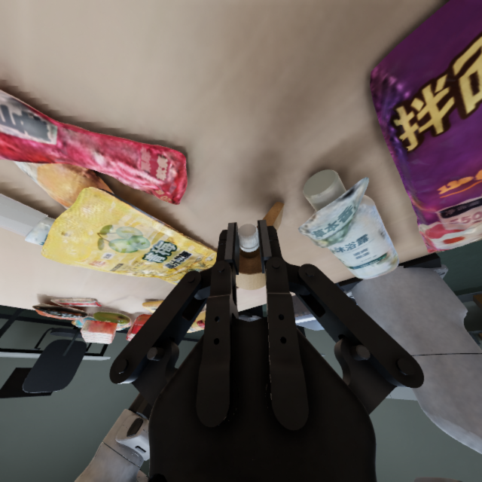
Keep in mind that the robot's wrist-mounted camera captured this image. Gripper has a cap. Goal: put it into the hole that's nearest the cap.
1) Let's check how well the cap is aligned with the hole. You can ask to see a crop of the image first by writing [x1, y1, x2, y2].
[190, 190, 290, 290]
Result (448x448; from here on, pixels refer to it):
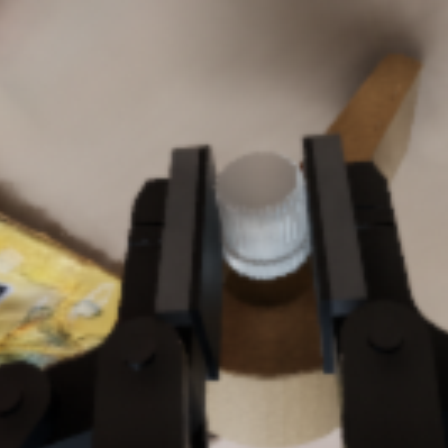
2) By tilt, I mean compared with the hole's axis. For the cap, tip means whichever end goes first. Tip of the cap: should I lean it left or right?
Left.
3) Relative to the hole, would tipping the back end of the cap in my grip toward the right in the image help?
Yes
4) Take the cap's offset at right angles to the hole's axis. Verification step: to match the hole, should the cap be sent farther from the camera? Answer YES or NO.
YES
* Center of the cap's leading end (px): (267, 243)
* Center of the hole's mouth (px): (267, 265)
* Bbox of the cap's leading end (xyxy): [221, 209, 313, 281]
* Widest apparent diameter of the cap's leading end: 92 px
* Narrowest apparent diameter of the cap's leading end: 71 px
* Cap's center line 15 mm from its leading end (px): (260, 190)
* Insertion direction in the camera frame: [0.06, 0.64, 0.77]
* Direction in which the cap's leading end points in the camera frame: [0.12, 0.66, 0.74]
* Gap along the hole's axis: 15 mm
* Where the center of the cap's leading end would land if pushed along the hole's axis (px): (268, 288)
